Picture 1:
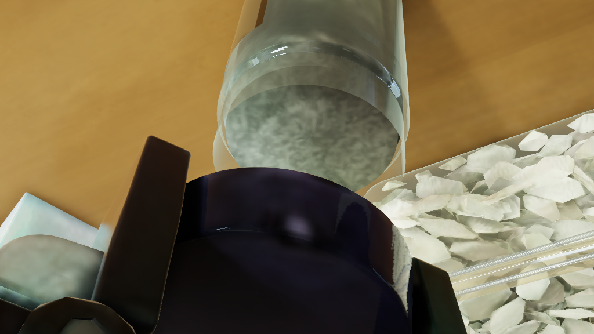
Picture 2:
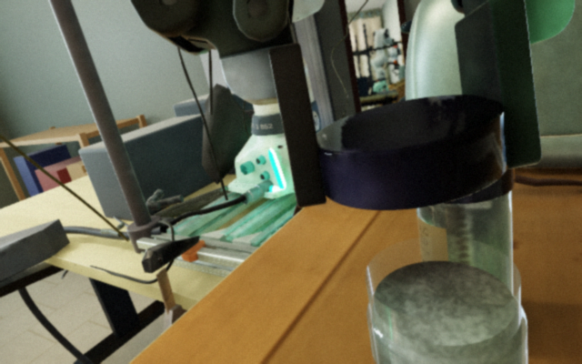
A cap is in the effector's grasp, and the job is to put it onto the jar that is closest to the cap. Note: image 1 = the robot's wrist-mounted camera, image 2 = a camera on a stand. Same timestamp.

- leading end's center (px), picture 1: [278, 266]
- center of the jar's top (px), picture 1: [310, 138]
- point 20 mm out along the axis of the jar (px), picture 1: [304, 204]
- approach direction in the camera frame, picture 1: [0.08, -0.67, 0.74]
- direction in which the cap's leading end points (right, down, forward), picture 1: [0.13, -0.66, 0.74]
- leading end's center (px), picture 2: [408, 169]
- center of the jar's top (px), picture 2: [439, 296]
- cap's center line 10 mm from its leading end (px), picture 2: [402, 131]
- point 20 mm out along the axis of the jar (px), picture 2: [434, 234]
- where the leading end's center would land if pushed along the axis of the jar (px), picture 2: [421, 295]
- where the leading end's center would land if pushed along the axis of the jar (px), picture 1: [296, 123]

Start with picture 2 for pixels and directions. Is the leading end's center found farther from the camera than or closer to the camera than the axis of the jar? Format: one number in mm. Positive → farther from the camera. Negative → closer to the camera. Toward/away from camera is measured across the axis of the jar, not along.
0.5

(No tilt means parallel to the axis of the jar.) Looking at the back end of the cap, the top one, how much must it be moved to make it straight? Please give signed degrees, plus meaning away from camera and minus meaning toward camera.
+2°

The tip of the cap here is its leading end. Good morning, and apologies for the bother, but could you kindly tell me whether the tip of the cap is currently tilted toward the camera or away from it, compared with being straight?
Away

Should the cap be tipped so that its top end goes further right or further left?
right

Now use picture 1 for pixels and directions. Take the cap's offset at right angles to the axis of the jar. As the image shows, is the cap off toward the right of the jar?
No
